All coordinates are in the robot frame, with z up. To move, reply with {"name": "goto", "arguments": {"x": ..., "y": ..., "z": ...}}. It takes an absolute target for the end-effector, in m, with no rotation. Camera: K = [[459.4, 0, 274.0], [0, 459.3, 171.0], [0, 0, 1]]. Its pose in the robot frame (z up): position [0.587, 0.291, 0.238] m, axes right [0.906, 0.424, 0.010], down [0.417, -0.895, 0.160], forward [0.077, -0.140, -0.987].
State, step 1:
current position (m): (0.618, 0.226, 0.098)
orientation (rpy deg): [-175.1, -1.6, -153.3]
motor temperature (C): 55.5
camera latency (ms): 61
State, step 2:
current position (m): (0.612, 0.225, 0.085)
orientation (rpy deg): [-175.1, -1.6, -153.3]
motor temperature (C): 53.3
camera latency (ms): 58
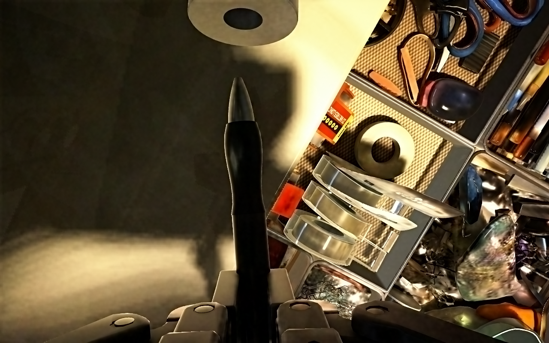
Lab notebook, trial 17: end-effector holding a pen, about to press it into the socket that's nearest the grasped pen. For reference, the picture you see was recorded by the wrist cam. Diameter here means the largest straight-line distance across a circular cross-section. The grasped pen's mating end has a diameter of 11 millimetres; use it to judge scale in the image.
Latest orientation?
[-175.1, -1.6, -153.3]
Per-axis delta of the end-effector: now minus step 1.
(-0.006, -0.001, -0.013)
